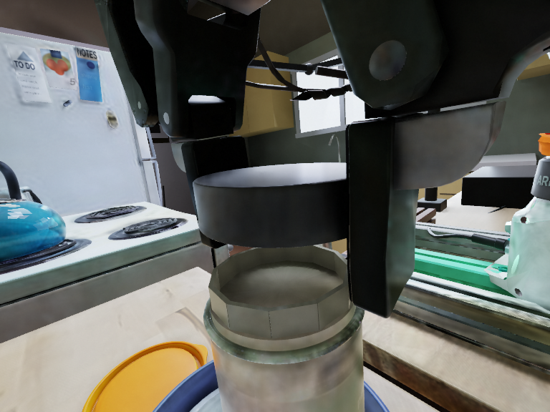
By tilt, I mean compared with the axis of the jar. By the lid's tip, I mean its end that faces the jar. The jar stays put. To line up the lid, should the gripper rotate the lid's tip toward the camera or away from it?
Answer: Rotate the tip 3° toward the camera.
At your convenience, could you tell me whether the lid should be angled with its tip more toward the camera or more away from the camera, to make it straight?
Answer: Toward
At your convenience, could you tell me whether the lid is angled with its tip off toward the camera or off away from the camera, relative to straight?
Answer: Away
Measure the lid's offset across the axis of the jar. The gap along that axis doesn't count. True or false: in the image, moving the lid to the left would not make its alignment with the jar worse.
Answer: True
